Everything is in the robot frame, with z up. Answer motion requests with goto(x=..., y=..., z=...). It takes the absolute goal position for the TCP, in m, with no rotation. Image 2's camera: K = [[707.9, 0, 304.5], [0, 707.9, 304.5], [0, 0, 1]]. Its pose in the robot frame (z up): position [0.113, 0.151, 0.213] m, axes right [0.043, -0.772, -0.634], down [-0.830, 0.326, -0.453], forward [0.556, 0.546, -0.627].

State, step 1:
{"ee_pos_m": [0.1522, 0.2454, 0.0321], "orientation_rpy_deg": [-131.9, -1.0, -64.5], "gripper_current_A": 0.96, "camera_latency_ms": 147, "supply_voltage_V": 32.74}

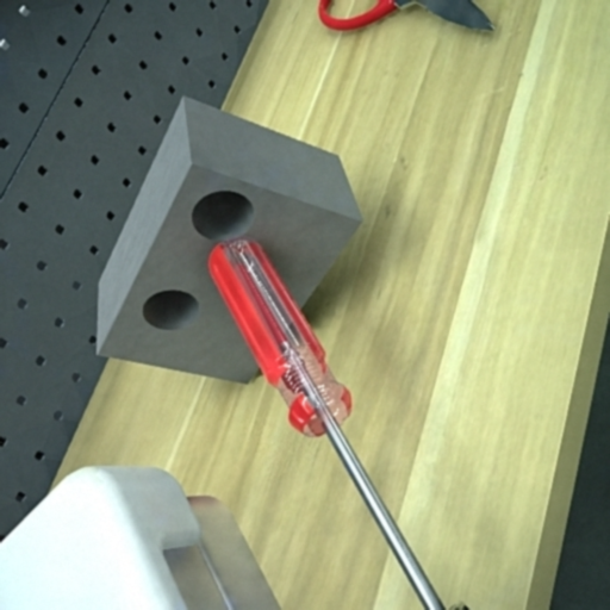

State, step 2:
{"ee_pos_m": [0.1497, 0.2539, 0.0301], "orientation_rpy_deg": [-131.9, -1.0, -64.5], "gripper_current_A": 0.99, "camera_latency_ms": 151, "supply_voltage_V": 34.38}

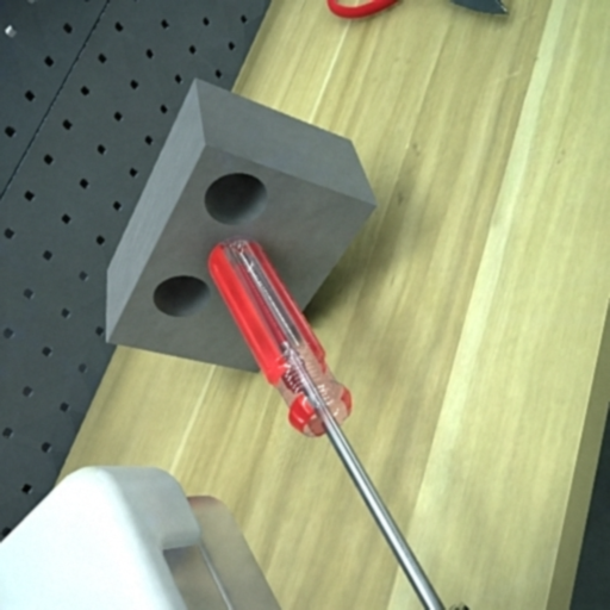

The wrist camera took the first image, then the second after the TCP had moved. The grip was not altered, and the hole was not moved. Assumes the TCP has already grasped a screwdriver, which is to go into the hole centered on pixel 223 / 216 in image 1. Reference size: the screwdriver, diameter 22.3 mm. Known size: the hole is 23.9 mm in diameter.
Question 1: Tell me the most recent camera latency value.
151 ms
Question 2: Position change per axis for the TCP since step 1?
[-0.0025, 0.0085, -0.0020]
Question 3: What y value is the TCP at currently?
0.2539 m
